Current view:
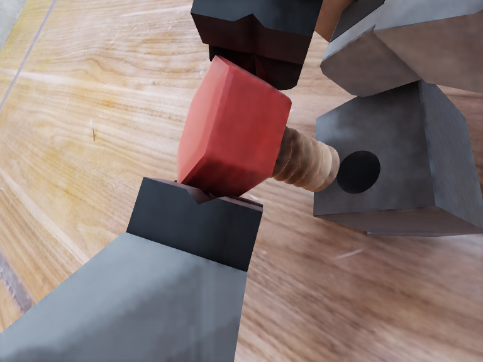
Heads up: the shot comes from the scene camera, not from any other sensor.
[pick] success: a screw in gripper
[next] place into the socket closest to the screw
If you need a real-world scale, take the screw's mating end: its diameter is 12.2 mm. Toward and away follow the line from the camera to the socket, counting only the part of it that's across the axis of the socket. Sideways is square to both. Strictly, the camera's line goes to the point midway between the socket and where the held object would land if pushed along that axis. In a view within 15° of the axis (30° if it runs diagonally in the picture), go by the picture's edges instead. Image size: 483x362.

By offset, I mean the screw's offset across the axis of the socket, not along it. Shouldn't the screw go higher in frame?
Yes
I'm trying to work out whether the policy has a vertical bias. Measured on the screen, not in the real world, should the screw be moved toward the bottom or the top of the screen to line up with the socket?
Top
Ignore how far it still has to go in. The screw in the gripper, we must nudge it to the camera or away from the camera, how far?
Away from the camera, 2 mm.
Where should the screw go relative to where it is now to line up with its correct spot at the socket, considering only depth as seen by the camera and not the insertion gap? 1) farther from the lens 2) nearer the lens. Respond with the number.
1
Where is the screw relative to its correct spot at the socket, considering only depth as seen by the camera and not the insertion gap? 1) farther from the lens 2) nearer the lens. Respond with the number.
2
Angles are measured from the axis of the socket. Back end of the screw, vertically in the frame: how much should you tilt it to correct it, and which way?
2°, up
